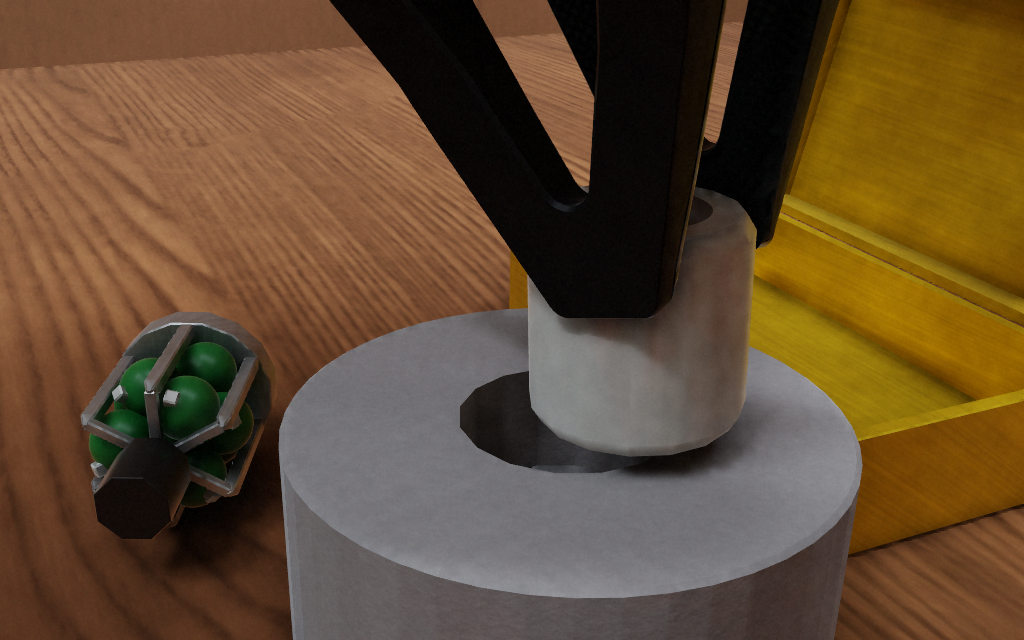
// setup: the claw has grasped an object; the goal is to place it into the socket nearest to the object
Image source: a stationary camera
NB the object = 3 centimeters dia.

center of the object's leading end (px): [635, 410]
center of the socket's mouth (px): [567, 416]
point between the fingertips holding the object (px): [670, 264]
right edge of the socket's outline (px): [678, 423]
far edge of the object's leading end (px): [635, 366]
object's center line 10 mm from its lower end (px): [636, 346]
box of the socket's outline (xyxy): [459, 368, 678, 473]
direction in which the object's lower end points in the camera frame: [0.02, 0.92, 0.38]

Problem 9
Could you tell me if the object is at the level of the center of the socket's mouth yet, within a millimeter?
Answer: no
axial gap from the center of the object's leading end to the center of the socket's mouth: 3.5 mm
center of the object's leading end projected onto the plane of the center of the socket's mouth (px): [633, 431]

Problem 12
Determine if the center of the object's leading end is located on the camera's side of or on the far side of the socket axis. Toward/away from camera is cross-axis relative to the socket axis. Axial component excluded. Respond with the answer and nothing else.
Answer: camera's side

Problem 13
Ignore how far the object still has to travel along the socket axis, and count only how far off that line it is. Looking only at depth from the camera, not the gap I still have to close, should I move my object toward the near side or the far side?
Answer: Toward the far side.

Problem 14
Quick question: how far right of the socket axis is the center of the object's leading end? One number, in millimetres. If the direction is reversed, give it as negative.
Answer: +9.7

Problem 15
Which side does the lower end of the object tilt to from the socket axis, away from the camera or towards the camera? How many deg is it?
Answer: 1 degree towards

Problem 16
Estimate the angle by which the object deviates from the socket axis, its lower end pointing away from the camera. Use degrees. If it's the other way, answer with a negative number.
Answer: -1

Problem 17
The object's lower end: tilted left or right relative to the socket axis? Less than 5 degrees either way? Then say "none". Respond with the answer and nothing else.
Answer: none
